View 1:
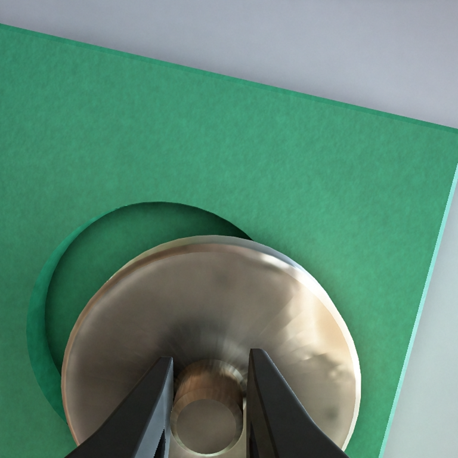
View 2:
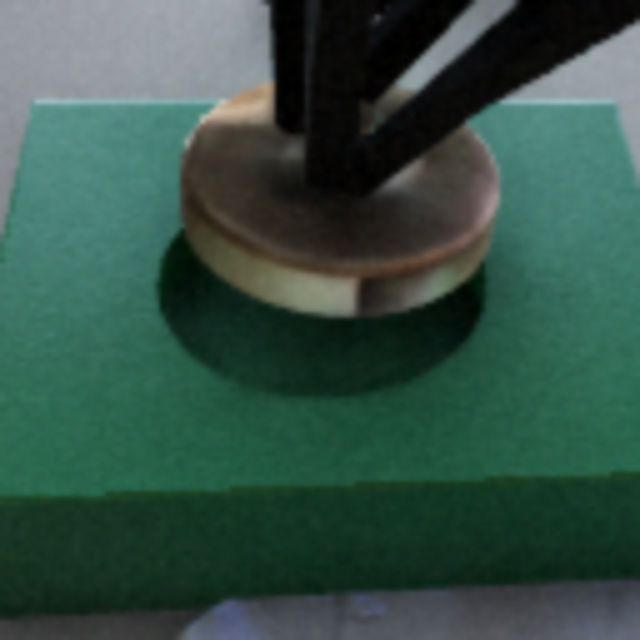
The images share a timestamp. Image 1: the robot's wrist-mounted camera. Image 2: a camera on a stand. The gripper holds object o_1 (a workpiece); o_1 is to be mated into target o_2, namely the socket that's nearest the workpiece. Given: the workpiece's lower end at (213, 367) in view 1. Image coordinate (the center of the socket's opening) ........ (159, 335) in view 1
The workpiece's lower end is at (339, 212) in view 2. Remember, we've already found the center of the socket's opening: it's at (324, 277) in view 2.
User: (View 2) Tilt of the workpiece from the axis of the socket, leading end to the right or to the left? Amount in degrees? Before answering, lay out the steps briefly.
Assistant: Leading end at (339, 212)
10 mm back along its center line: (342, 177)
If it were straight, that would be at (339, 177)
The difference has a component of 2.8 px to the right
At about 4.62 px/mm, that's 2.8 / 4.62 = 0.6 mm
Its rear end leans asin(0.6 / 10) = 3° that way, so its leading end points to the left
So: left, 3 degrees

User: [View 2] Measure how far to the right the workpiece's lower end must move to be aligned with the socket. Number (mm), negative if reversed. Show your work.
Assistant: Leading end at (339, 212), socket at (324, 277)
Gap along the axis ≈ 5.3 mm
Pushed straight in, it lands at (338, 229)
Its miss has a component of 13.8 px to the right
Scale that way ≈ 4.57 px/mm
Offset = 13.8 / 4.57 = 3.0 mm
So: -3.0

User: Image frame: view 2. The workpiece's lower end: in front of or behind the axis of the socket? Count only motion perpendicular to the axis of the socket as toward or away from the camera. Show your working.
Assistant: View 2: leading end at (339, 212), socket at (324, 277)
View 1: leading end at (213, 367), socket at (159, 335)
Let g be the gap along the axis, d the offset away from view 2's camera, and s the offset to the right in view 2
s ≈ 3.0 mm
In view 2 it looks 14.5 mm out along the axis: 0.73 g + 0.68 d = 14.5
In view 1 it looks 15.8 mm across the axis (right is positive): 0.98 d + 0.18 s = 15.8
Solving: g = 5.4 mm, d = 15.6 mm
So: behind
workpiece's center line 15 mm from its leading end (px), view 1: (209, 396)
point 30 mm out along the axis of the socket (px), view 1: (138, 380)
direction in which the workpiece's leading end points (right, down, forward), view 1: [0.02, -0.16, 0.99]
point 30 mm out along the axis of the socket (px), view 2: (325, 170)
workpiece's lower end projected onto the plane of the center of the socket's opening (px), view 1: (213, 360)
